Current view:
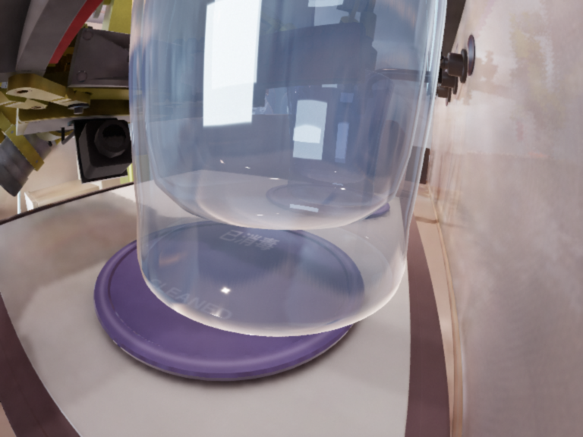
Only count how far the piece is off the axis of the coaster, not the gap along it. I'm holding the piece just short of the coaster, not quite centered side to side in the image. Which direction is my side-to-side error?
Rightward.
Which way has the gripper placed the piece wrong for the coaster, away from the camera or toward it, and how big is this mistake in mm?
Toward the camera, 18.2 mm.
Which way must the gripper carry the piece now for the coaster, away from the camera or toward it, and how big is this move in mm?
Away from the camera, 18.2 mm.
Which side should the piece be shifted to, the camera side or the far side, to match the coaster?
The far side, 18.2 mm.
